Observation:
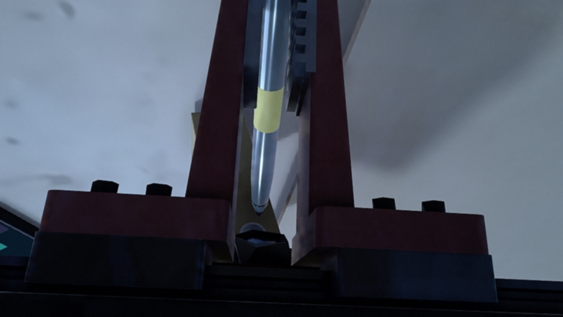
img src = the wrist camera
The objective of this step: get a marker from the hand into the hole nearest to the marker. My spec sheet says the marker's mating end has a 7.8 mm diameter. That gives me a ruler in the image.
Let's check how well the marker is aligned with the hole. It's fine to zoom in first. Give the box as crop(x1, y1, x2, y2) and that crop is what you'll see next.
crop(220, 160, 340, 280)
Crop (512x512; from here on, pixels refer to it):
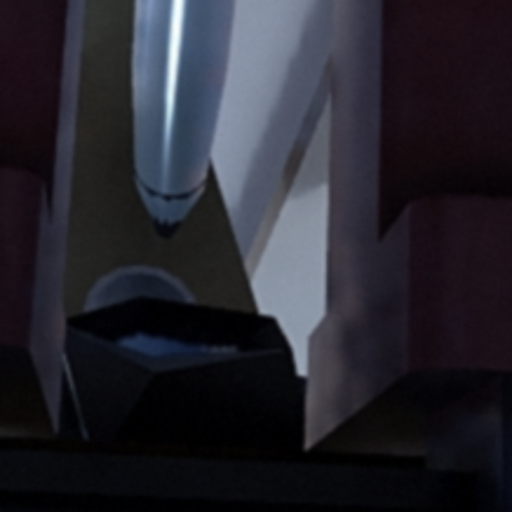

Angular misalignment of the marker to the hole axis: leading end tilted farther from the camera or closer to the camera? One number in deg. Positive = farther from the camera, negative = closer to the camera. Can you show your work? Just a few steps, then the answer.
Leading end at (166, 229)
30 mm back along its center line: (183, 28)
If it were straight, that would be at (202, 25)
The difference has a component of 5.2 px closer to the camera
At about 8.33 px/mm, that's 5.2 / 8.33 = 0.6 mm
Its back end leans asin(0.6 / 30) = 1° that way, so its leading end points farther from the camera
Answer: +1

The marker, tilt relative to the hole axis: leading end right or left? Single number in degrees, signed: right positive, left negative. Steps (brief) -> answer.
Leading end at (166, 229)
30 mm back along its center line: (183, 28)
If it were straight, that would be at (202, 25)
The difference has a component of 18.1 px left
At about 11.45 px/mm, that's 18.1 / 11.45 = 1.6 mm
Its back end leans asin(1.6 / 30) = 3° that way, so its leading end points right
Answer: +3

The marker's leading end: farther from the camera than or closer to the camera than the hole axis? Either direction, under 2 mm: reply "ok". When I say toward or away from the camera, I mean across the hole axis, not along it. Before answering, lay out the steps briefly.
Leading end at (166, 229), hole at (141, 313)
Gap along the axis ≈ 3.0 mm
Pushed straight in, it lands at (163, 247)
Its miss has a component of 68.4 px farther from the camera
Scale that way ≈ 8.37 px/mm
Offset = 68.4 / 8.37 = 8.2 mm
Answer: Farther
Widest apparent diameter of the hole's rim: 96 px
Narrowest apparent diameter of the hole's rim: 80 px
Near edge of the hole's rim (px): (134, 353)
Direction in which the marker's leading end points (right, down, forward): [-0.09, 0.68, 0.72]
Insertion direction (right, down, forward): [-0.14, 0.69, 0.71]
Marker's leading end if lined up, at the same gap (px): (144, 295)
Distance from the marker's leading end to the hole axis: 8.2 mm
